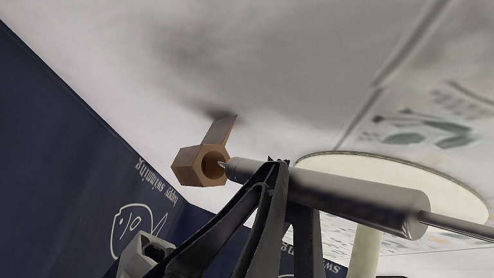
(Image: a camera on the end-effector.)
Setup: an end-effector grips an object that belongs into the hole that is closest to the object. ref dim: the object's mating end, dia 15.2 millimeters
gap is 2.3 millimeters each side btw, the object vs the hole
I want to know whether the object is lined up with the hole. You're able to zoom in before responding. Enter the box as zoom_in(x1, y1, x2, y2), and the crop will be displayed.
zoom_in(180, 110, 280, 210)
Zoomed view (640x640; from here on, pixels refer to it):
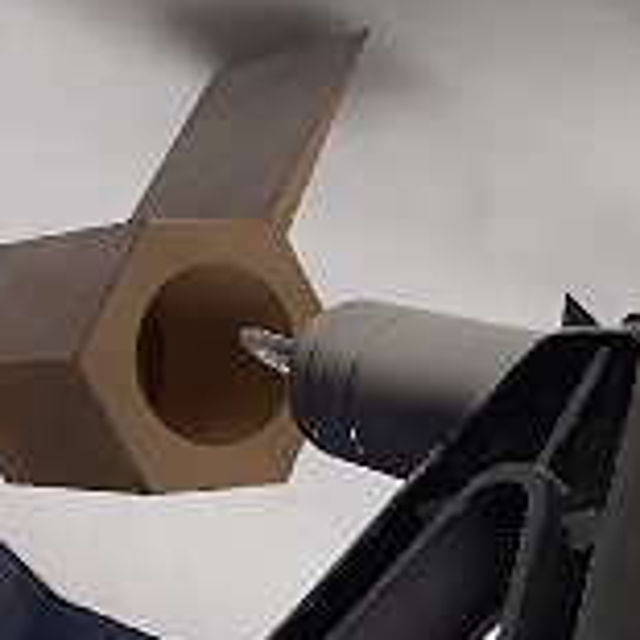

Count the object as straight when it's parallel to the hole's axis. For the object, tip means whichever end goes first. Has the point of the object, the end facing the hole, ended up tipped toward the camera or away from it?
Away from it

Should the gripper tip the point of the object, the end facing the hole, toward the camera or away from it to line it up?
Toward the camera

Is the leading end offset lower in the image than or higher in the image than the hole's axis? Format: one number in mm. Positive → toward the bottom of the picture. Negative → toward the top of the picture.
0

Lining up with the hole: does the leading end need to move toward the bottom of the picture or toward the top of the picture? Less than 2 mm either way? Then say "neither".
neither
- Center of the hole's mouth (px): [218, 354]
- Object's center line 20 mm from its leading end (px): [370, 381]
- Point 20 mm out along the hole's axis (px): [320, 349]
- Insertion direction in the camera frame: [-0.60, 0.10, 0.80]
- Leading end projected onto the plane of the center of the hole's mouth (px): [218, 358]
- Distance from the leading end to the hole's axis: 0 mm
